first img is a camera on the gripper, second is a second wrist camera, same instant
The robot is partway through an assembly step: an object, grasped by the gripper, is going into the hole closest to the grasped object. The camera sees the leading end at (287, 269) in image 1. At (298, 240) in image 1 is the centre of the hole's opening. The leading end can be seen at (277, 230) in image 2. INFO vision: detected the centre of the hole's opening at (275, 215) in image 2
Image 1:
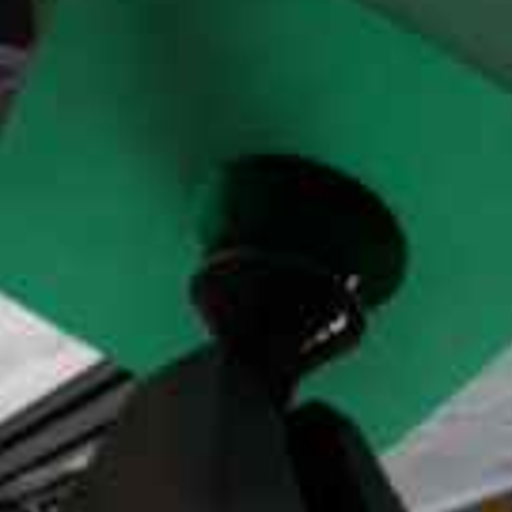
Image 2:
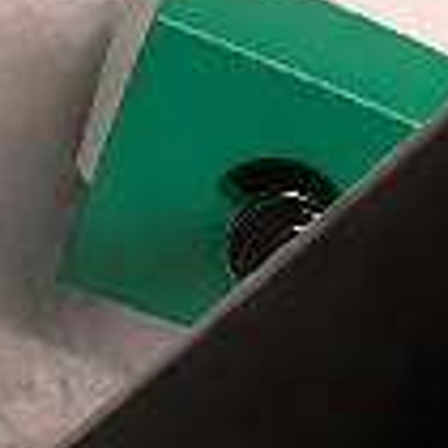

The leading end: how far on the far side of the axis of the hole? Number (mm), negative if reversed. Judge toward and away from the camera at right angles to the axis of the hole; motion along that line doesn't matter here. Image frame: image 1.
+0.4
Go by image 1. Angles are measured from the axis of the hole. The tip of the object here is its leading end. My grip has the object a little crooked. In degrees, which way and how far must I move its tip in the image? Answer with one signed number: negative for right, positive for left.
-7°
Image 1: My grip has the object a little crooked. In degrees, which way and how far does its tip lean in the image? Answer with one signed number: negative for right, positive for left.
7°
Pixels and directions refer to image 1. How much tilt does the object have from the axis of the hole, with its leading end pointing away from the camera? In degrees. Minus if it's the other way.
-15
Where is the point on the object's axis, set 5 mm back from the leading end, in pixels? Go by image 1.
(273, 318)
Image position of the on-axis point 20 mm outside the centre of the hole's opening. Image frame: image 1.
(223, 409)
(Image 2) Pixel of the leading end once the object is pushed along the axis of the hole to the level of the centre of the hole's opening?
(278, 215)
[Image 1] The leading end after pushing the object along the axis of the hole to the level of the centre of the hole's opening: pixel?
(298, 243)
